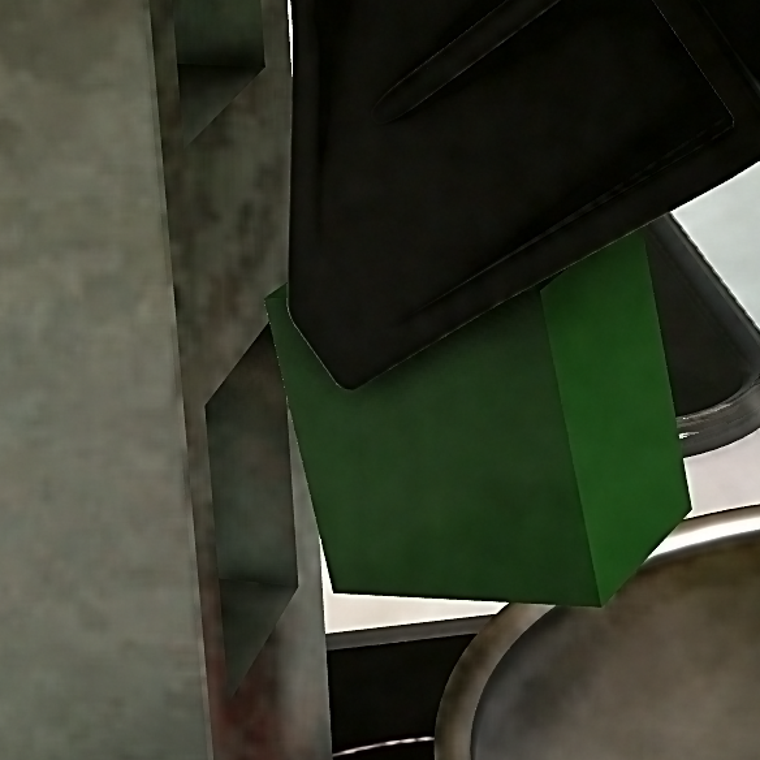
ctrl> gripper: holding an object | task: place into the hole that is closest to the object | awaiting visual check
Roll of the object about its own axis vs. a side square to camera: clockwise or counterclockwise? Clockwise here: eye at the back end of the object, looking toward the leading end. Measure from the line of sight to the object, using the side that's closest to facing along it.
counterclockwise

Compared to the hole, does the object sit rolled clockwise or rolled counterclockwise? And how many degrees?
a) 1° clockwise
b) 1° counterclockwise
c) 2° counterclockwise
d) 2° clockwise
d

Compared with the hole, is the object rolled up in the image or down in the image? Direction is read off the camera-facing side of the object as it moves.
up

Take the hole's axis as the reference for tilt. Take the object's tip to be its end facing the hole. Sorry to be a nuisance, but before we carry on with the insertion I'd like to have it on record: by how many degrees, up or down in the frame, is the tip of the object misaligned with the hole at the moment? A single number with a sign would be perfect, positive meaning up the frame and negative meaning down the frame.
-3°

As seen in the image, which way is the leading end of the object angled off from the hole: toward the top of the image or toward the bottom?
bottom

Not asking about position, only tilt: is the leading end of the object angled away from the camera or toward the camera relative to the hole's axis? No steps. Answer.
away

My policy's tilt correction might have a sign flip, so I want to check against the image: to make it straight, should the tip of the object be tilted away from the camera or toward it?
The tip should be tilted toward the camera.

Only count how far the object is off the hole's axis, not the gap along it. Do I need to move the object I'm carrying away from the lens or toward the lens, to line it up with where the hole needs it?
I need to move it away from the lens.

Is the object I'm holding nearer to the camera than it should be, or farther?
It's nearer than it should be.

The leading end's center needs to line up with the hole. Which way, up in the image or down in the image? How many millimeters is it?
down, 13.5 mm

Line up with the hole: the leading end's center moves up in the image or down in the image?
down
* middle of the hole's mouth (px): (254, 502)
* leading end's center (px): (353, 405)
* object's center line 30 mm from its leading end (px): (568, 406)
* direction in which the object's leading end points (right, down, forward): [-0.83, -0.01, 0.55]
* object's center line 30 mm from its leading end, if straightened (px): (591, 425)
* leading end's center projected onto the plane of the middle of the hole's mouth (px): (221, 395)
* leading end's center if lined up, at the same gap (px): (380, 514)
